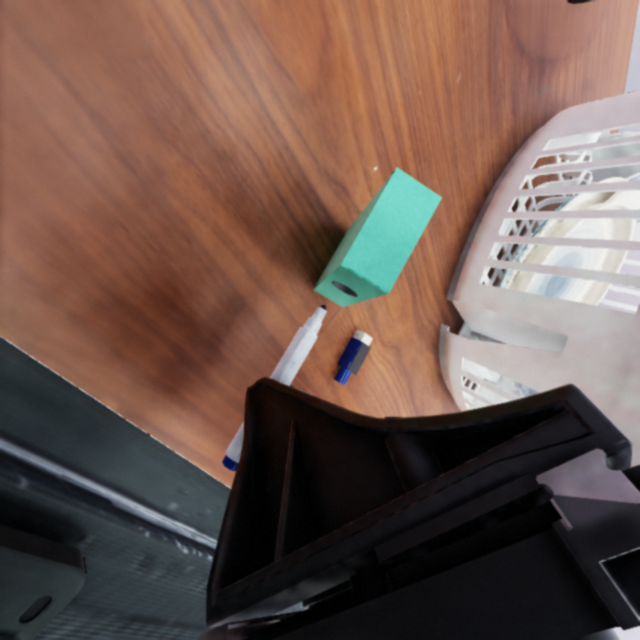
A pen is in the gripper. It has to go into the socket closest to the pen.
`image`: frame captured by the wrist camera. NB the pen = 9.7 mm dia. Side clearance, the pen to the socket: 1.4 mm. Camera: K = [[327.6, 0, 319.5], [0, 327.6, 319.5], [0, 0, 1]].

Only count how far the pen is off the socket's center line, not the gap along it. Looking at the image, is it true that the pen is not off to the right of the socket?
Yes

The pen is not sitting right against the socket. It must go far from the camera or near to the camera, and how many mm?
Near to the camera, by 4 mm.

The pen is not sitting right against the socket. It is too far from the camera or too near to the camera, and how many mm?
Too far from the camera, by 4 mm.

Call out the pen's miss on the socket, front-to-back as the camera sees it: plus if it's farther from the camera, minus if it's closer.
+4 mm

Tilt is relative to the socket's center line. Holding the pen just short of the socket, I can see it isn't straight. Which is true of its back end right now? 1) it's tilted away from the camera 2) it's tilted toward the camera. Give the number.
2

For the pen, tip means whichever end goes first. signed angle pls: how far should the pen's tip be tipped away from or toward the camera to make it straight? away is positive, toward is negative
-3.9°

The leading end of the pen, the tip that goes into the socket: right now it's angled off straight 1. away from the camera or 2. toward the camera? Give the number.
1
